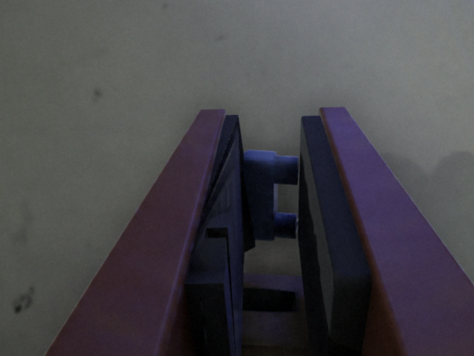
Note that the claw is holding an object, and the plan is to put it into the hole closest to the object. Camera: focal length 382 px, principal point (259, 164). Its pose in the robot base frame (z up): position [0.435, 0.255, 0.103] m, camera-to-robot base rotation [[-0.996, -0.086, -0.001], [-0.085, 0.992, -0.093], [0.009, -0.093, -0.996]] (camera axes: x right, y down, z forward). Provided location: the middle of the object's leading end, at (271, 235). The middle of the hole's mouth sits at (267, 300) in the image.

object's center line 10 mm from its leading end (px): (270, 194)
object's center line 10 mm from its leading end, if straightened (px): (276, 189)

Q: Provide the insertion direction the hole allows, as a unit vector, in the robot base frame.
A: [0.00, 0.89, -0.45]

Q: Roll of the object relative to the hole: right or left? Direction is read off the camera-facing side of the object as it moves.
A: left
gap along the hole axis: 9.0 mm
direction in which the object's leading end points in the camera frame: [0.03, 0.84, 0.54]
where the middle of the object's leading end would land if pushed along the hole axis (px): (267, 273)

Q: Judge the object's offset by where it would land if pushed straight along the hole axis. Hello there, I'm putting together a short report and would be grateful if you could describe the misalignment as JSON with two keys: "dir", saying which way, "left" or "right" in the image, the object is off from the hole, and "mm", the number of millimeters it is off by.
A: {"dir": "left", "mm": 0.7}

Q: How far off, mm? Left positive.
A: 0.7 mm

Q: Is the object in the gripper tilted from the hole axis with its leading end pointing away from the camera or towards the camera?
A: away

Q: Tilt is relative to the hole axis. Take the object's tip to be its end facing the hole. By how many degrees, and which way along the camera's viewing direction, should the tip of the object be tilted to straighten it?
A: 12° toward the camera
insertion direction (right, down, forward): [-0.08, 0.93, 0.37]

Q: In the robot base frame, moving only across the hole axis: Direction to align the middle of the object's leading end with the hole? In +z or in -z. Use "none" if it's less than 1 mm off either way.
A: +z

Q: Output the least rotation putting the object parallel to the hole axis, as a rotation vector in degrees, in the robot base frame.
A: [11, -3, -5]

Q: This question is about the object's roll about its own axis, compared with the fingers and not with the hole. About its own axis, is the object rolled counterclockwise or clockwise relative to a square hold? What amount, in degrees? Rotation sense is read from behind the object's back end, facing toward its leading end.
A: clockwise, 8°

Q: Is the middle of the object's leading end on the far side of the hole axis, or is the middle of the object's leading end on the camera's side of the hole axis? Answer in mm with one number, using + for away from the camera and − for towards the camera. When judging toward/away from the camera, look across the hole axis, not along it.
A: 7.6
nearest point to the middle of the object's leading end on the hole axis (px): (272, 259)
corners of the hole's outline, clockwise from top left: (239, 287), (294, 290), (298, 313), (238, 310)

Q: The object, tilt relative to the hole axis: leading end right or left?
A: right

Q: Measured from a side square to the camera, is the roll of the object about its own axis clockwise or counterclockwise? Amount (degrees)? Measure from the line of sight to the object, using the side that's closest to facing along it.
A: clockwise, 9°

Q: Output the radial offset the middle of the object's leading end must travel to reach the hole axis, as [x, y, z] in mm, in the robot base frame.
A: [-0.2, 3.4, 6.8]
